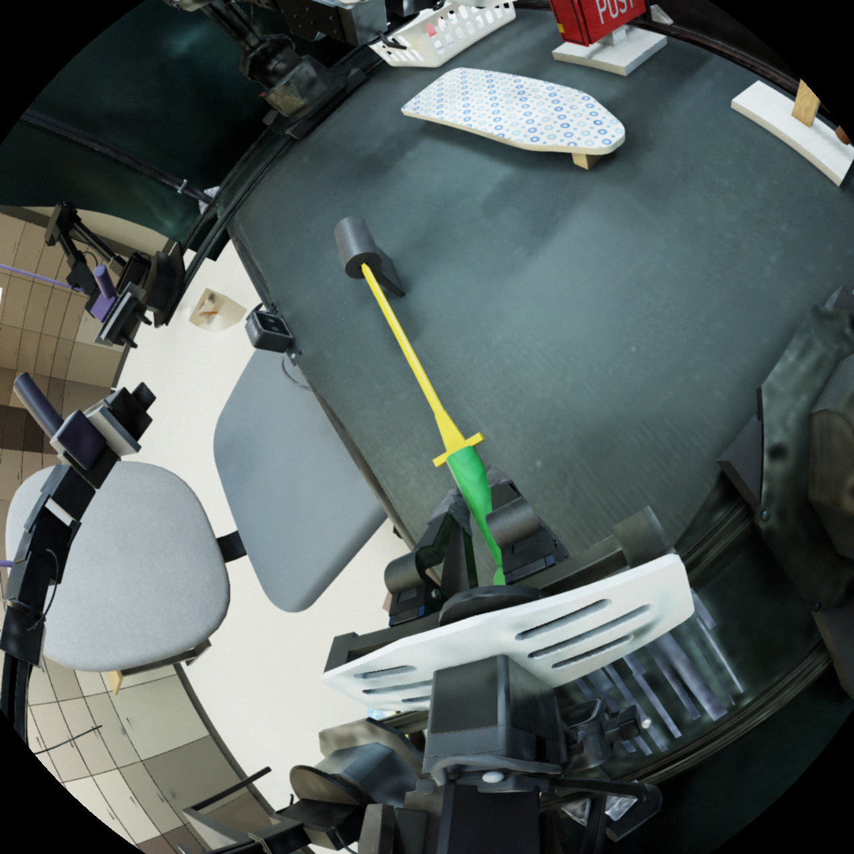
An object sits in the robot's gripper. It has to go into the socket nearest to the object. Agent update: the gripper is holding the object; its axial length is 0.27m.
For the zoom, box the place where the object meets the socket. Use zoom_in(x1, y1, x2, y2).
zoom_in(330, 230, 430, 330)
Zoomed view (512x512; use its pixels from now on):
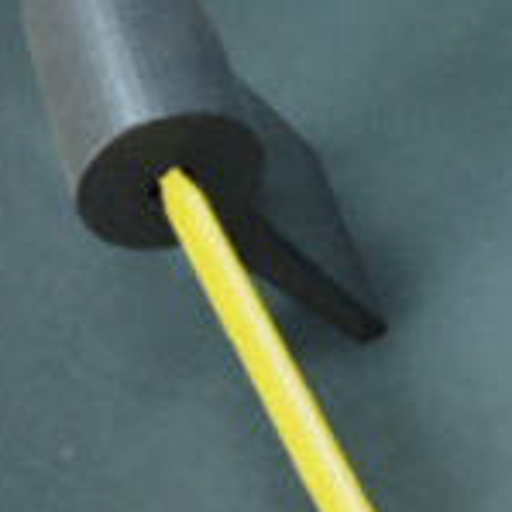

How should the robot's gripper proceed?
Swing the object's back end 6° left, pivoting on its leading end. Move the object 6.7 mm away from the camera. Then guide it straight in.
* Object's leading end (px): (168,174)
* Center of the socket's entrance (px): (171,184)
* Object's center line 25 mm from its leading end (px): (221,275)
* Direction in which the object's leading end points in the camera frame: [-0.42, -0.86, 0.29]
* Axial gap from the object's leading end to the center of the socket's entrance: 4.1 mm
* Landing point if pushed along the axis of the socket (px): (162,157)
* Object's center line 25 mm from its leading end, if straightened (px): (205,284)
